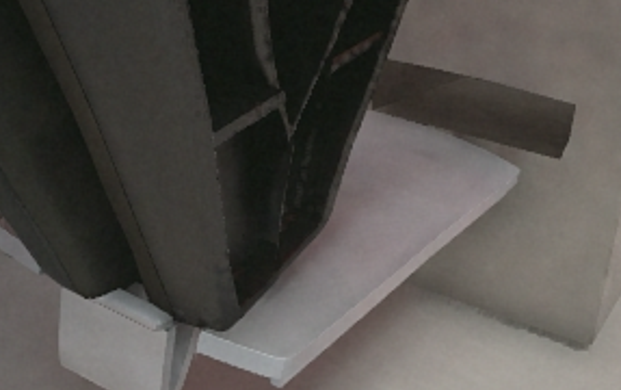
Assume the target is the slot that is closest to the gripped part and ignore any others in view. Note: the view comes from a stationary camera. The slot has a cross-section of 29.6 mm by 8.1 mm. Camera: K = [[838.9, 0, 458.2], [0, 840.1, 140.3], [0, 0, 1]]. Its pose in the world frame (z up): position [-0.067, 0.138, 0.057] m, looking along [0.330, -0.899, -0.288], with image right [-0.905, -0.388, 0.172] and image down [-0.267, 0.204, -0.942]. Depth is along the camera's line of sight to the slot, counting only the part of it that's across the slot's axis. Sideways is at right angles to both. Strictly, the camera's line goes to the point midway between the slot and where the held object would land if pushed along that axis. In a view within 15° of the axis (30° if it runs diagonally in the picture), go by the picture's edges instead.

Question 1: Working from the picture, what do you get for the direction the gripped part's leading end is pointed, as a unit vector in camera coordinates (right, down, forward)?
[0.33, -0.18, 0.93]
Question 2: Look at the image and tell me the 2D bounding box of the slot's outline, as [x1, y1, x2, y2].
[367, 53, 576, 161]
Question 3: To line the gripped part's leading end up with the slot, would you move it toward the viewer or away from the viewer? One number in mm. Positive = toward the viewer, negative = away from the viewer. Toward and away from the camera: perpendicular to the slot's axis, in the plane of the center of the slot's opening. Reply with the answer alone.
5.0
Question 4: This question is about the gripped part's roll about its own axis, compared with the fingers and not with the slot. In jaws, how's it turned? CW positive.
+5°
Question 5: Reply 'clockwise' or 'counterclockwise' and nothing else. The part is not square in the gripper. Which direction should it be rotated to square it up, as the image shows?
counterclockwise
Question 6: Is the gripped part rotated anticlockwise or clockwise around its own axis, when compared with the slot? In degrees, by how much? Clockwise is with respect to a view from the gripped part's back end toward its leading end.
6 degrees clockwise
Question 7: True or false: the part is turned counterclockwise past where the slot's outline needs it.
False
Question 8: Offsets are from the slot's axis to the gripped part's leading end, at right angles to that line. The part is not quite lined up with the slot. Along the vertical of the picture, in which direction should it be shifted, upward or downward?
Upward
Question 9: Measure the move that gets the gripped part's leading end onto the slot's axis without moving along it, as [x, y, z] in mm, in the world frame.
[-2.2, 0.0, 5.3]
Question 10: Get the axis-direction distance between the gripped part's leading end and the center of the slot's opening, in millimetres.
1.6
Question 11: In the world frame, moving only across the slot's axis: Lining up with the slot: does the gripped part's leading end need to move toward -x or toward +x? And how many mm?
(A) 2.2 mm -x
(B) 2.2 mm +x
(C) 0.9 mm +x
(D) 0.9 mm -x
A
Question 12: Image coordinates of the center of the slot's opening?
(466, 105)
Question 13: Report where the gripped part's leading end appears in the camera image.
(440, 140)
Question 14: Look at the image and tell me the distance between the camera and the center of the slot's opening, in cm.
11.4 cm
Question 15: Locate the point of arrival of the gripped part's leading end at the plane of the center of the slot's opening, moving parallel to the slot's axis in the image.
(445, 137)
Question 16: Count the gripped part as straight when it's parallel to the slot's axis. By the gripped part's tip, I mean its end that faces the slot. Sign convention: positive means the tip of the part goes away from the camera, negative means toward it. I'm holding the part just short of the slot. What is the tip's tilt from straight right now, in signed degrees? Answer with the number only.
4
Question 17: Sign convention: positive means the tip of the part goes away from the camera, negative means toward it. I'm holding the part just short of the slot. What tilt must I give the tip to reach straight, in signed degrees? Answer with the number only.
-4
